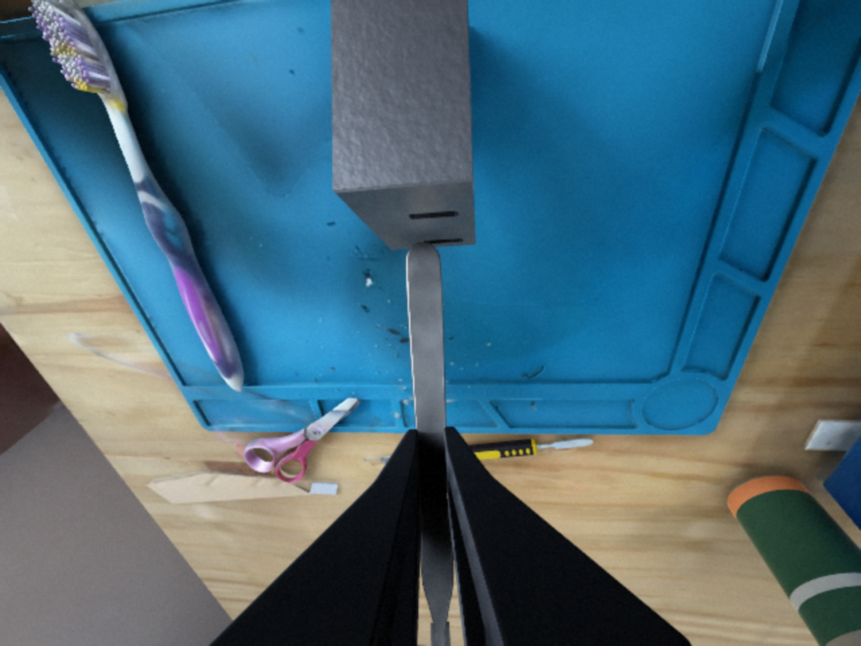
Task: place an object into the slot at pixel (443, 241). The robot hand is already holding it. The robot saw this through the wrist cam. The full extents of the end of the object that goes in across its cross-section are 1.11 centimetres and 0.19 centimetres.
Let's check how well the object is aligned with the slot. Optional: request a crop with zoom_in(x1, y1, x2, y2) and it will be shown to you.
zoom_in(330, 160, 520, 350)
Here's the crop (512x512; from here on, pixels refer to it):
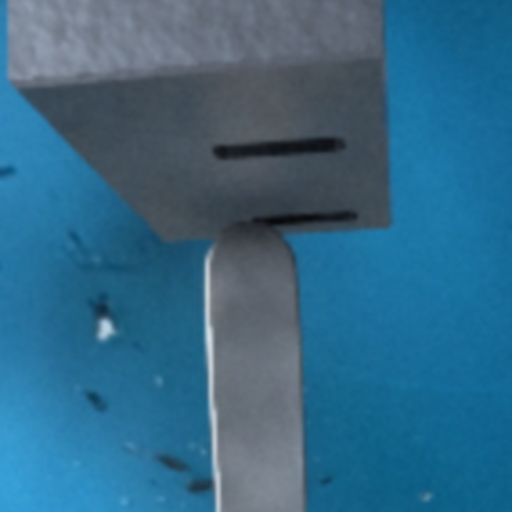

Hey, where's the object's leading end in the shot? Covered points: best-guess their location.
(248, 222)

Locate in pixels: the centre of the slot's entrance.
(304, 218)

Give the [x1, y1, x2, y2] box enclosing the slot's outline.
[252, 211, 357, 225]

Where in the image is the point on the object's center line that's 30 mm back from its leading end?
(260, 477)

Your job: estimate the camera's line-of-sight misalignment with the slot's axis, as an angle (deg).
74°

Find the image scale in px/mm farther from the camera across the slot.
2.3

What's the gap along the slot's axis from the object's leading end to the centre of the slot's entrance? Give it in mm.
2 mm

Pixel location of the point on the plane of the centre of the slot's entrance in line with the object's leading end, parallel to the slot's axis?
(248, 203)

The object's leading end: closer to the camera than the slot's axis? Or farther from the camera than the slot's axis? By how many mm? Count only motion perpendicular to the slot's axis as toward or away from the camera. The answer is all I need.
closer, 7 mm

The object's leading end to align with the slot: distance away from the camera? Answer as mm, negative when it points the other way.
+7

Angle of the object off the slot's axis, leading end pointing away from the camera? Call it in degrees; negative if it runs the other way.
+4

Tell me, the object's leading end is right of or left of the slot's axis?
left

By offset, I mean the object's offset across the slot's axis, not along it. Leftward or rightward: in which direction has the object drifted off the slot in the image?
Leftward

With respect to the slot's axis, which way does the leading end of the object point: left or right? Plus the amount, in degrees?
left, 1°

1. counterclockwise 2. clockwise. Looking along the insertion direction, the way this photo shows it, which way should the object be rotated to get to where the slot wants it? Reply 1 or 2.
1

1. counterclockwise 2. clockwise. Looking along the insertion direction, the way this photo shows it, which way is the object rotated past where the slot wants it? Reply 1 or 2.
2
